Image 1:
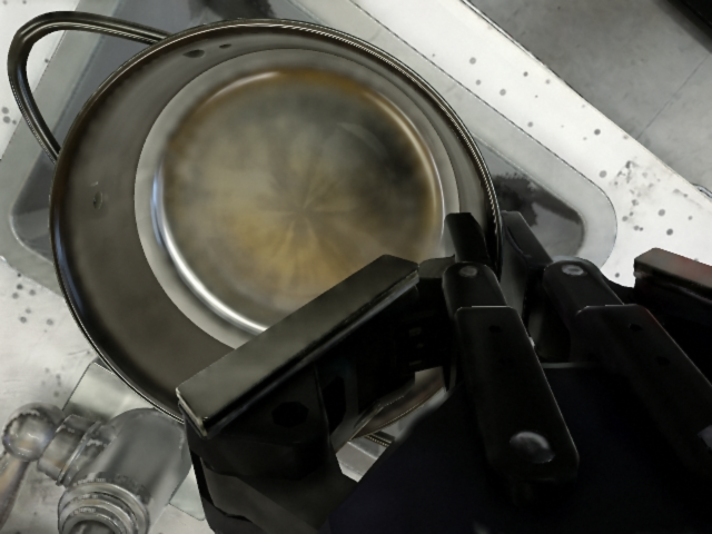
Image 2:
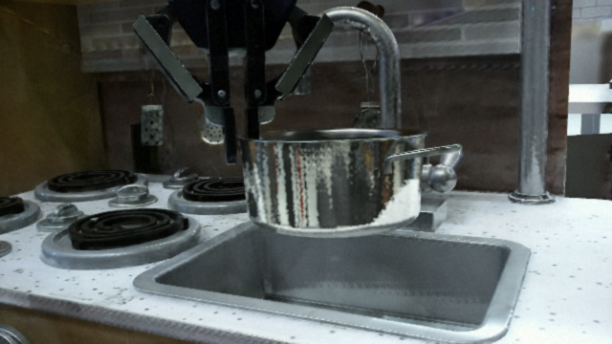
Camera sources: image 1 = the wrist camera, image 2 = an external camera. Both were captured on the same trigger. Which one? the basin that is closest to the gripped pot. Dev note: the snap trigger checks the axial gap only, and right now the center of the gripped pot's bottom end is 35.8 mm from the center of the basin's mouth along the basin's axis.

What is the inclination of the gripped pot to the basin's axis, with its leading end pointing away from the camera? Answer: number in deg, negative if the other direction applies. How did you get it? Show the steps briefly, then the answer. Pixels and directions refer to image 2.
If it were straight, the gripped pot would be seen about 74° from end-on
It's seen about 78° from end-on
Its rear end leans 78 - 74 = 4° further from the camera, so its leading end points nearer to the camera
So: -4
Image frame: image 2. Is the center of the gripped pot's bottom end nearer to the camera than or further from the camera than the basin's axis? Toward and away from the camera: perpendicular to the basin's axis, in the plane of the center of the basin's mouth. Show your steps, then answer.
Image 2: leading end at [333, 222], basin at [338, 263]
Image 1: leading end at [300, 210], basin at [297, 228]
Let g be the gap along the axis, d the offset away from image 2's camera, and s the offset to the right in image 2
s ≈ -2.6 mm
In image 2 it looks 28.3 mm out along the axis: 0.94 g + 0.34 d = 28.3
In image 1 it looks -6.9 mm out along the axis: 0.25 g + 0.93 d + 0.27 s = -6.9
Solving: g = 36.0 mm, d = -16.3 mm
So: Nearer
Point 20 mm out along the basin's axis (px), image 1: [292, 238]
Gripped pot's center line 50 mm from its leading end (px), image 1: [280, 251]
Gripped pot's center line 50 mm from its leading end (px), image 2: [332, 150]
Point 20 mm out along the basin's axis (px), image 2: [337, 236]
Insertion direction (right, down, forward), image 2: [0.04, 0.98, 0.19]
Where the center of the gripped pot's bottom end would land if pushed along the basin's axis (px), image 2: [335, 270]
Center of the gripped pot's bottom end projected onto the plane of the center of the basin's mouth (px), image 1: [309, 195]
